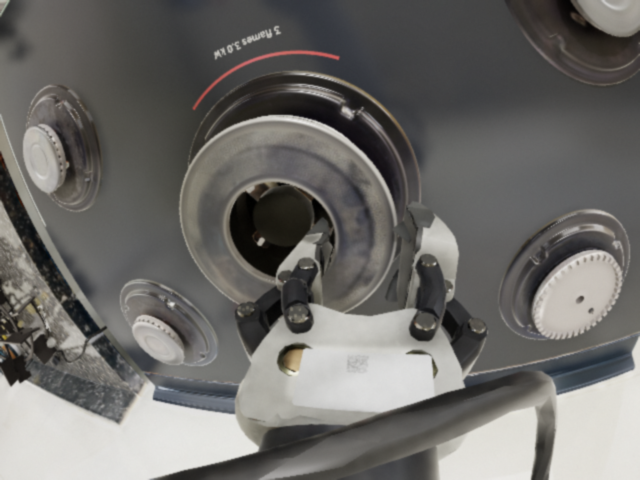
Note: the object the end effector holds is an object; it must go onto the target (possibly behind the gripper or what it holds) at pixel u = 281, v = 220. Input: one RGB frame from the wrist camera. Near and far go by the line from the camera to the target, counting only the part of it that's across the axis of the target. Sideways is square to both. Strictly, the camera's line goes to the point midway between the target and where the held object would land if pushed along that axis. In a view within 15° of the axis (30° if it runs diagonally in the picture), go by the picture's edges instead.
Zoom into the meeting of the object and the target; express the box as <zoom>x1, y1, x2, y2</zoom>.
<zoom>120, 20, 470, 370</zoom>
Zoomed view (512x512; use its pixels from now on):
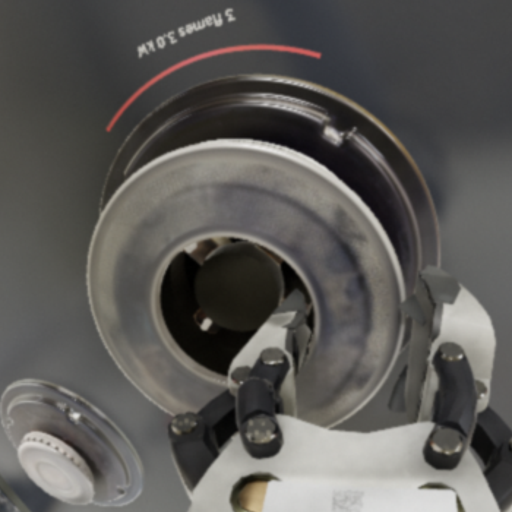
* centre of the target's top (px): [235, 293]
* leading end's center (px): [234, 311]
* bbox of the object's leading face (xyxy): [89, 141, 406, 438]
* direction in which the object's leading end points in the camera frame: [0.16, -0.47, 0.87]
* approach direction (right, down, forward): [0.18, -0.51, 0.84]
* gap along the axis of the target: 20 mm
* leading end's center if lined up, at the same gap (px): [221, 316]
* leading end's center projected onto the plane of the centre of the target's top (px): [247, 289]

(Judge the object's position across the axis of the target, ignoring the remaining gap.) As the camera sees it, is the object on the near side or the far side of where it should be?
the near side

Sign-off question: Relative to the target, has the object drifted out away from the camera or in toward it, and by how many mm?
In toward the camera, 5 mm

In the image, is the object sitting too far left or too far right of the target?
Right

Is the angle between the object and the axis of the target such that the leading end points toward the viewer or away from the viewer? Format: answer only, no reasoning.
away

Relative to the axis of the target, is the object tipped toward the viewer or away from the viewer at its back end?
toward
